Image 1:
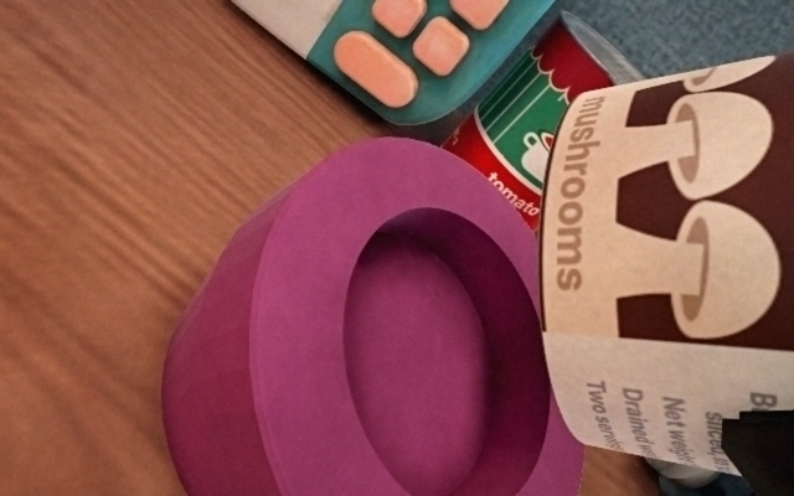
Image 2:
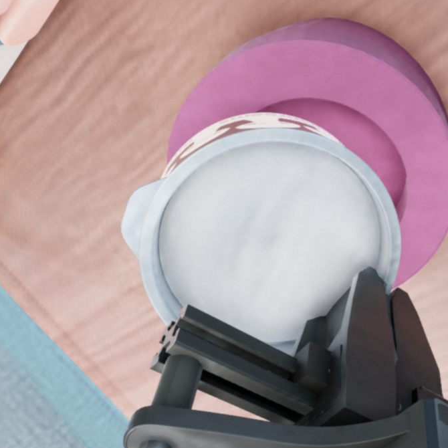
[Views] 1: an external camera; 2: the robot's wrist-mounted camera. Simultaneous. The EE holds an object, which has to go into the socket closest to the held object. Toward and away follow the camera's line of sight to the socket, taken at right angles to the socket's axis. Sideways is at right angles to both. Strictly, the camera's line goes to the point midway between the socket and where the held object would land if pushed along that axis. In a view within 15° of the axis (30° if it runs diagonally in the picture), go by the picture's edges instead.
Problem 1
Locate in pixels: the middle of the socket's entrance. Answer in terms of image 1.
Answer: (464, 348)
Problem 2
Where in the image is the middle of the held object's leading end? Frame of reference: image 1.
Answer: (597, 266)
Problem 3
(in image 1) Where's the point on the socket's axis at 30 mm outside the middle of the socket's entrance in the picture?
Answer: (585, 324)
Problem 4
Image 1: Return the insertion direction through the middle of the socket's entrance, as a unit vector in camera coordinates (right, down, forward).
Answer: [-0.66, 0.29, 0.69]
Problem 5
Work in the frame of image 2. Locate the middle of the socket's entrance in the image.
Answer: (313, 190)
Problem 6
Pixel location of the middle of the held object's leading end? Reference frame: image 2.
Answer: (267, 220)
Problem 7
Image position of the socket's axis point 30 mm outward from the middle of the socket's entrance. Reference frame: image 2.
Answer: (303, 231)
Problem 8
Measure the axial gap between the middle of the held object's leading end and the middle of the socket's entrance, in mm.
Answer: 33.0 mm
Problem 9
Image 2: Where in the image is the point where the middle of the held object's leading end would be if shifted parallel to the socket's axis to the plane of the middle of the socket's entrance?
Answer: (284, 176)
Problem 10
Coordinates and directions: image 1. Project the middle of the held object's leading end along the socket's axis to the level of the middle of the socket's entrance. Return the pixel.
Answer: (468, 303)
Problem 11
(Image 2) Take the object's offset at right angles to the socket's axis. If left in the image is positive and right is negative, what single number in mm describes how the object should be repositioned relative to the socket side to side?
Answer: -11.3 mm
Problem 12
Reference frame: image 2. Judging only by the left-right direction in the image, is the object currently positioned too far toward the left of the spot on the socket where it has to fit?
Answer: Yes
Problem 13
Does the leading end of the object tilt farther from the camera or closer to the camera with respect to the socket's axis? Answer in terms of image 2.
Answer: Farther
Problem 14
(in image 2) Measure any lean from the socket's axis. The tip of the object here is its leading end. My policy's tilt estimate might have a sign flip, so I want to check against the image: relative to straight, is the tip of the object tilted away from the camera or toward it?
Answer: The tip is tilted away from the camera.
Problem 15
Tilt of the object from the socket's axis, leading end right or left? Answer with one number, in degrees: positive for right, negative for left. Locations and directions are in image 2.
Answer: -10.6
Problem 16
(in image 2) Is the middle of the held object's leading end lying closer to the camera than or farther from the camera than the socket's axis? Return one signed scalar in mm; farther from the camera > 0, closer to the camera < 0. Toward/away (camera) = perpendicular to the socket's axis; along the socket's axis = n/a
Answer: -1.6
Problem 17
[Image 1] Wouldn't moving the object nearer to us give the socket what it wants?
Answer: Yes
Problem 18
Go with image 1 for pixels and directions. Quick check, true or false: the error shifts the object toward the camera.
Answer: False
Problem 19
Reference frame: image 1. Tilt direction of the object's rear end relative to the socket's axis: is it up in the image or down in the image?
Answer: Down
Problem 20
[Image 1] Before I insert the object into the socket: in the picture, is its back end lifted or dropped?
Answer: Dropped
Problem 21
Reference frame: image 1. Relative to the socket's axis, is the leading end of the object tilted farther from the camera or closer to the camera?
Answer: Closer
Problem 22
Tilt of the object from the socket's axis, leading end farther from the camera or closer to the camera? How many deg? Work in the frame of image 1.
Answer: Closer, 9.8°
